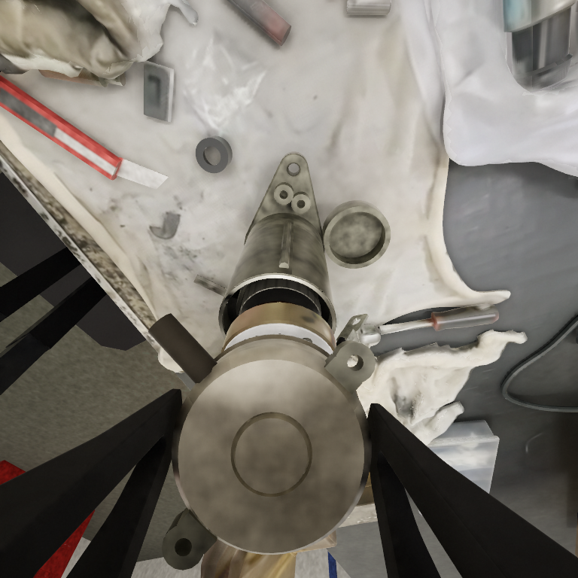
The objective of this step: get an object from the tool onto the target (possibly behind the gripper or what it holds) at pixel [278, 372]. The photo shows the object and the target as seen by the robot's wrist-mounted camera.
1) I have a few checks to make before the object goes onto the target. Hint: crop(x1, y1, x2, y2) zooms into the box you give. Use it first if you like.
crop(110, 200, 400, 490)
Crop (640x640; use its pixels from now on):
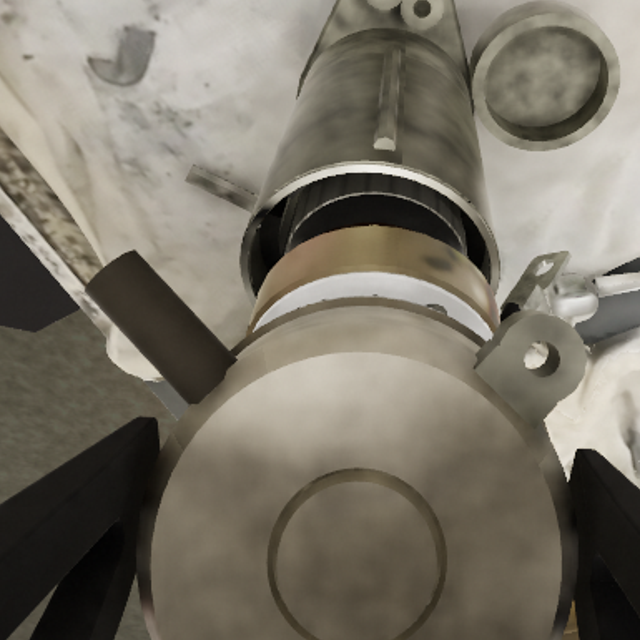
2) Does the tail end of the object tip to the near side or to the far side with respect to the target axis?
near side
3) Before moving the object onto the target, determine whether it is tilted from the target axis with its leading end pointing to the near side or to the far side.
far side
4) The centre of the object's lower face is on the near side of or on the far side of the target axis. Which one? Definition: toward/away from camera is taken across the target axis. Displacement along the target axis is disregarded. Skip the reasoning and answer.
far side
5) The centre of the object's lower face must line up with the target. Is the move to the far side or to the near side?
near side
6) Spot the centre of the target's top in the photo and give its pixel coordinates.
[373, 379]
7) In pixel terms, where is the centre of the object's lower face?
[363, 489]
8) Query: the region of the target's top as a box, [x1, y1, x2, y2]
[243, 278, 503, 461]
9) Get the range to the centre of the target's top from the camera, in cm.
13.8 cm
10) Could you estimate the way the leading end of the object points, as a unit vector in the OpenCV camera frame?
[-0.02, 0.08, 1.00]
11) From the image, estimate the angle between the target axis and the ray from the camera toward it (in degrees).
47
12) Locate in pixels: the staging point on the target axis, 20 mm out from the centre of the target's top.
[365, 466]
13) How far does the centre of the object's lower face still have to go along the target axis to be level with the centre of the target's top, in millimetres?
20.7 mm
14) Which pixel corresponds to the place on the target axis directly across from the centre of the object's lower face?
[365, 469]
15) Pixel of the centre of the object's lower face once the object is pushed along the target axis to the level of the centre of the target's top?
[371, 398]
